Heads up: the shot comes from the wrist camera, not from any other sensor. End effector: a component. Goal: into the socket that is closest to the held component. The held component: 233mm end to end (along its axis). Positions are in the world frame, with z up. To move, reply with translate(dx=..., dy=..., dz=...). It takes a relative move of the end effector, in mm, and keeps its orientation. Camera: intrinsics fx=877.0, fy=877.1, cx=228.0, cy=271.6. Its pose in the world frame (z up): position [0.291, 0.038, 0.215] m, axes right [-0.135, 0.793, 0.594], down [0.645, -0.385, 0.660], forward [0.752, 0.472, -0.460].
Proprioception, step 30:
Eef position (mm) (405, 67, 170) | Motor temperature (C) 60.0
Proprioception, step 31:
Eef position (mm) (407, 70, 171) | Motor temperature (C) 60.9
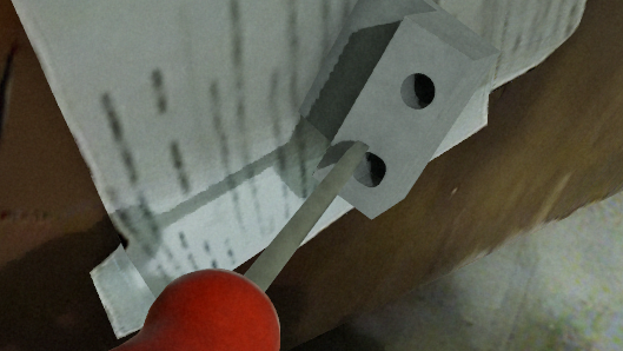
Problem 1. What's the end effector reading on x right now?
407
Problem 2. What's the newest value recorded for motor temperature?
60.9 C
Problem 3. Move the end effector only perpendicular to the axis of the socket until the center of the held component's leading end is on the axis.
translate(dx=8, dy=-2, dz=5)
